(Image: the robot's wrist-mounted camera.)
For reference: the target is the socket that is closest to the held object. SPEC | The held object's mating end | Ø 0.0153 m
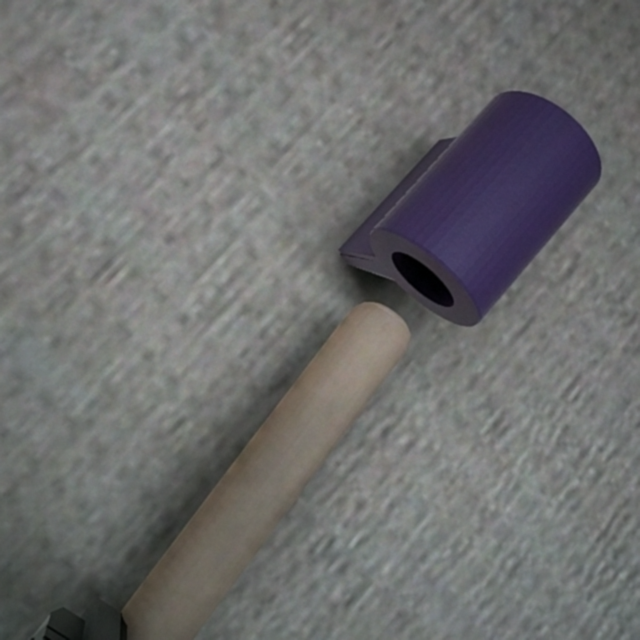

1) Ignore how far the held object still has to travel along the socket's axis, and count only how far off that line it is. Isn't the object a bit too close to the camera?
No
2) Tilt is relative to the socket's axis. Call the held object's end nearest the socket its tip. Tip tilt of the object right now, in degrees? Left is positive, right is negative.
+5.2°
